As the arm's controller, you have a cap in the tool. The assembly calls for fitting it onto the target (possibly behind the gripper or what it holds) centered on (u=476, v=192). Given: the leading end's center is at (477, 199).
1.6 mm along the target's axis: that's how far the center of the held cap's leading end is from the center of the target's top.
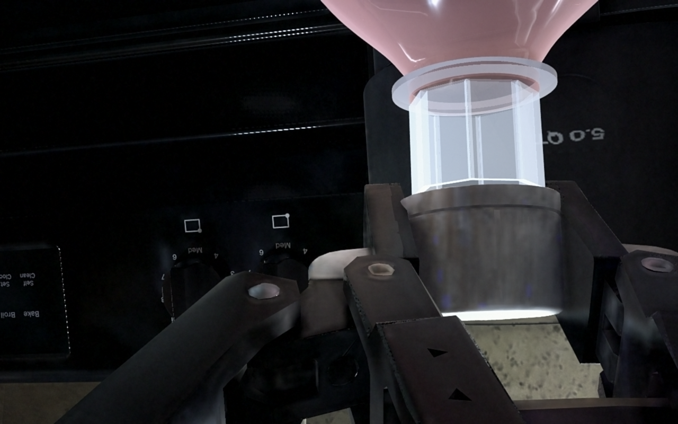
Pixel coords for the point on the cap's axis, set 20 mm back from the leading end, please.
(483, 298)
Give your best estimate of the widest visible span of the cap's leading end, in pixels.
161 px
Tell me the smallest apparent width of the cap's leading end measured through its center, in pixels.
33 px
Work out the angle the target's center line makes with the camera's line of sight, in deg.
78.1°
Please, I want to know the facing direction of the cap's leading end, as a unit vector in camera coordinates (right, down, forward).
[-0.03, -0.98, 0.20]
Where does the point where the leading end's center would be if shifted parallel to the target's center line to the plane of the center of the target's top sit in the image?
(477, 191)
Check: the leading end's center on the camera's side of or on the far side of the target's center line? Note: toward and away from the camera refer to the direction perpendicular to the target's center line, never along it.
camera's side
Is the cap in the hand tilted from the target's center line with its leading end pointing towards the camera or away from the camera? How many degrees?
away, 0.4°
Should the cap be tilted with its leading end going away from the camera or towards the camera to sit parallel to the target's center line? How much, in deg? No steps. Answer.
towards, 0.4°
